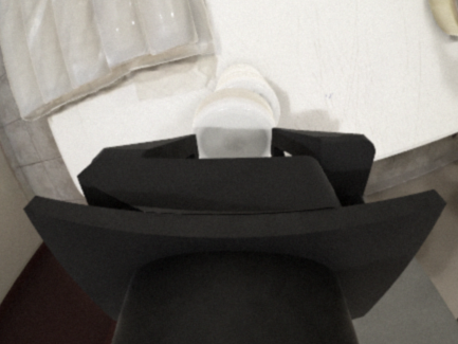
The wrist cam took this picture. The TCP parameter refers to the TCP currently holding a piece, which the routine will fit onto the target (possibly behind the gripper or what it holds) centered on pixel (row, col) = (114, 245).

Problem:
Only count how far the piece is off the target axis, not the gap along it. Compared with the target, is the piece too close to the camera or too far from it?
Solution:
Too far

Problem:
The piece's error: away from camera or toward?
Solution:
Away from the camera.

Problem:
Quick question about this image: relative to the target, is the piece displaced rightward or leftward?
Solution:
It's displaced leftward.

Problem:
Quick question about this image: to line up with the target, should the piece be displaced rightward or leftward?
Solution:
It should be displaced rightward.

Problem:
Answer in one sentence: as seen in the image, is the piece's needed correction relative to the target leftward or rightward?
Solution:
Its needed correction is rightward.

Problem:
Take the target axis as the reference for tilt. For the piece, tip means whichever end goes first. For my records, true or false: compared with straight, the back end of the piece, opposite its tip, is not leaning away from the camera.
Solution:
False

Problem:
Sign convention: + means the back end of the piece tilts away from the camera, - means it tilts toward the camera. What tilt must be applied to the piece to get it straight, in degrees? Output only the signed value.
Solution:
-15

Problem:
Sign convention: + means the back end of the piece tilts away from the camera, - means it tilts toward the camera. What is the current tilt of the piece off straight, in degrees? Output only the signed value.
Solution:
+15
